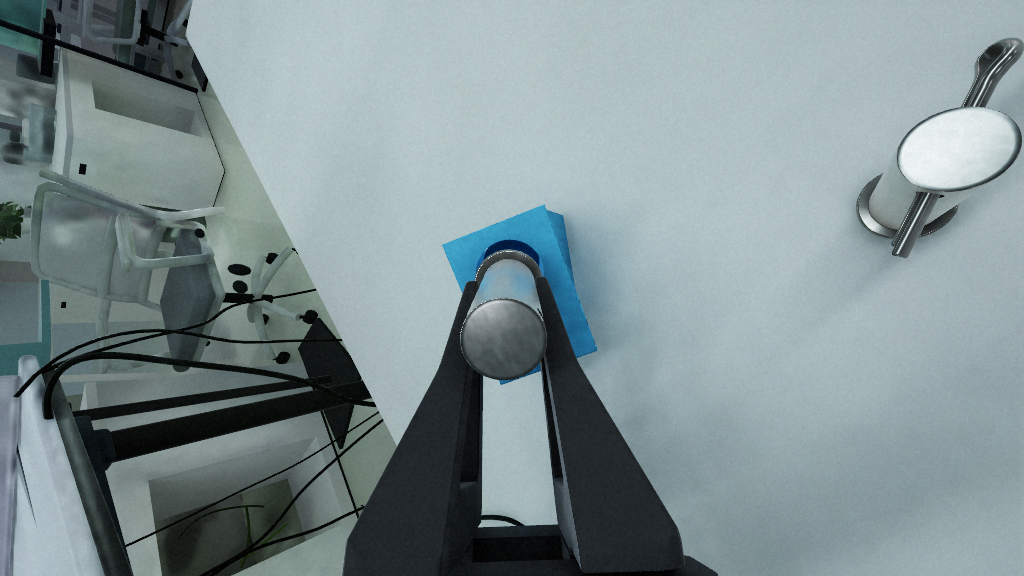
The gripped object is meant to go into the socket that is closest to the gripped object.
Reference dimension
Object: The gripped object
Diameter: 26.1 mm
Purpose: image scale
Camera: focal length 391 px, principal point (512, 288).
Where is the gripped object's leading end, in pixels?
(508, 283)
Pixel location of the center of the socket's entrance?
(509, 273)
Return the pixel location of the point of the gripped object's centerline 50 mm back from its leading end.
(505, 321)
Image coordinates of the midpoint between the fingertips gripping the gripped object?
(507, 285)
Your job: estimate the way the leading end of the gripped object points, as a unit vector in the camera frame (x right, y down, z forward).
[0.01, -0.21, 0.98]
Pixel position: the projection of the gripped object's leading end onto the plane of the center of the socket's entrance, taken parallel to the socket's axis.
(509, 278)
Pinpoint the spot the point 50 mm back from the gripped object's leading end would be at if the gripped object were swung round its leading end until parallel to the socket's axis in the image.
(504, 316)
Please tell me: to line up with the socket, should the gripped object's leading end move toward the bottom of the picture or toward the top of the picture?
up
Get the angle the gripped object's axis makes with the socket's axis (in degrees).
1 degree
